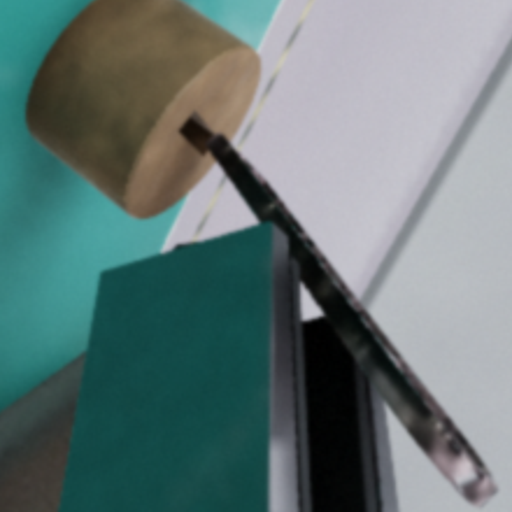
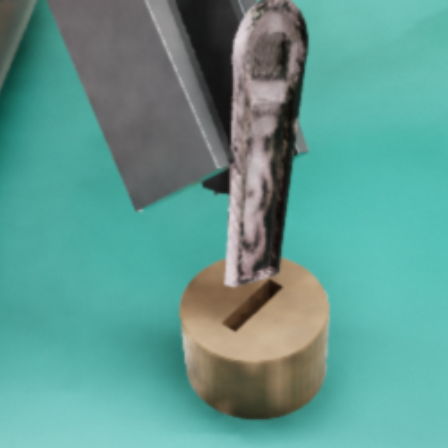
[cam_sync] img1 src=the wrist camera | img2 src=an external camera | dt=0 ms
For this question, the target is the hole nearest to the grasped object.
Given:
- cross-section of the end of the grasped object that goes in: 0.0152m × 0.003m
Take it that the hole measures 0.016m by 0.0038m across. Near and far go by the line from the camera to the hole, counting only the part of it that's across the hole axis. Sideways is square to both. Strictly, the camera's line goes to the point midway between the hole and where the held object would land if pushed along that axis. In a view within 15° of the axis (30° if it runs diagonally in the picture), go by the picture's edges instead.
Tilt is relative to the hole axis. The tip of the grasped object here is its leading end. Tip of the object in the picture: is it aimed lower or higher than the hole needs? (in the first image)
higher
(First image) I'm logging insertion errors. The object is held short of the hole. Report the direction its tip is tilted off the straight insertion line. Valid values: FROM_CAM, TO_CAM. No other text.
FROM_CAM
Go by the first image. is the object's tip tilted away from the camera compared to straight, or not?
yes
